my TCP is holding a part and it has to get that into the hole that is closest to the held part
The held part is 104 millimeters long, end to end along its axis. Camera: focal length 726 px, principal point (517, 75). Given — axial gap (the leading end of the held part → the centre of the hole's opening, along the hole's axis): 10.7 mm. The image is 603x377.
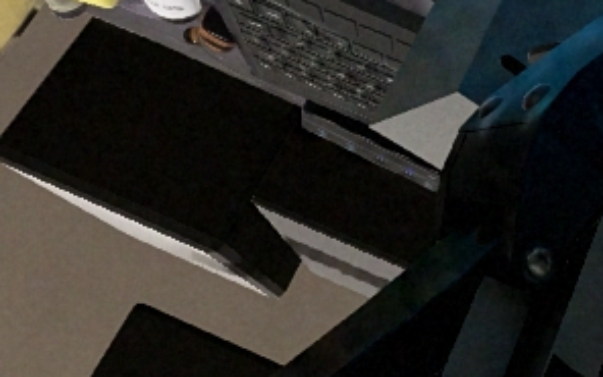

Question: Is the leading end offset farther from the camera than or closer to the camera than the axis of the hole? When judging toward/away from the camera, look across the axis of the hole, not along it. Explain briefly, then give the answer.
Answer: Leading end at (536, 62), hole at (519, 69)
Gap along the axis ≈ 10.7 mm
Pushed straight in, it lands at (513, 70)
Its miss has a component of 5.4 px closer to the camera
Scale that way ≈ 3.23 px/mm
Offset = 5.4 / 3.23 = 1.7 mm
So: Closer
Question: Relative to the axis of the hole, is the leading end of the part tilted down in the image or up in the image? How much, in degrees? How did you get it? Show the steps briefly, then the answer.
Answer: Leading end at (536, 62)
10 mm back along its center line: (556, 59)
If it were straight, that would be at (559, 53)
The difference has a component of 5.0 px down in the image
At about 4.29 px/mm, that's 5.0 / 4.29 = 1.2 mm
Its back end leans asin(1.2 / 10) = 7° that way, so its leading end points up in the image
So: 7° up
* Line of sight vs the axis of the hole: 34°
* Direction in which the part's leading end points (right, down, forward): [-0.44, 0.03, 0.90]
